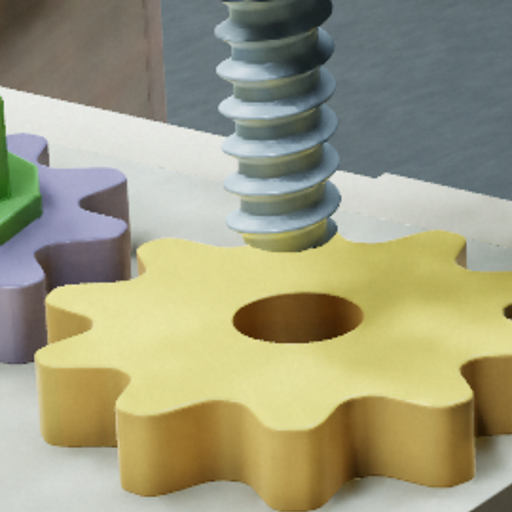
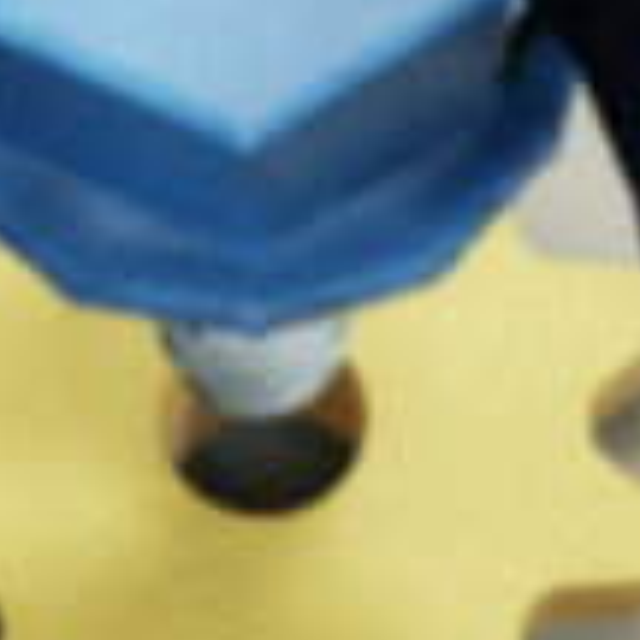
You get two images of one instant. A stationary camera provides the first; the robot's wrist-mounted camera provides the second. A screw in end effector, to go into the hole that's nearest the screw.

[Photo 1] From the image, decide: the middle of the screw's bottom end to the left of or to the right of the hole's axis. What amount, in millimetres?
Left, 1 mm
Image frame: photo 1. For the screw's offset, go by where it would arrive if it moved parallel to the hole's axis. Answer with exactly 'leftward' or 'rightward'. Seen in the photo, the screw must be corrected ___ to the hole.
rightward
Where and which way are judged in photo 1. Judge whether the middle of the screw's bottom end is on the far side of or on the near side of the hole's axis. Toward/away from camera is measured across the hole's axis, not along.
Near side
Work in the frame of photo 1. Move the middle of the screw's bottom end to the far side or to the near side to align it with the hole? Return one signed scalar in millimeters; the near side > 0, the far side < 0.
-1
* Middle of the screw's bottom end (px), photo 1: (283, 235)
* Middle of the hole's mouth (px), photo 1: (297, 316)
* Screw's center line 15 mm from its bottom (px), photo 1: (276, 94)
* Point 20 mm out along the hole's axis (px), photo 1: (289, 131)
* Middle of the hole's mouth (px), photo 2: (262, 415)
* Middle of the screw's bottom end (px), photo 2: (260, 339)
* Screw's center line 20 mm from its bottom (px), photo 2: (254, 213)
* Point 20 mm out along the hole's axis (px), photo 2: (258, 307)
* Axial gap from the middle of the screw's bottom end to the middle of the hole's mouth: 10 mm
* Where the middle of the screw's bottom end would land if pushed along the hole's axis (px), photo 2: (262, 390)
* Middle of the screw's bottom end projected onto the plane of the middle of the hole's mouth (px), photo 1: (288, 322)
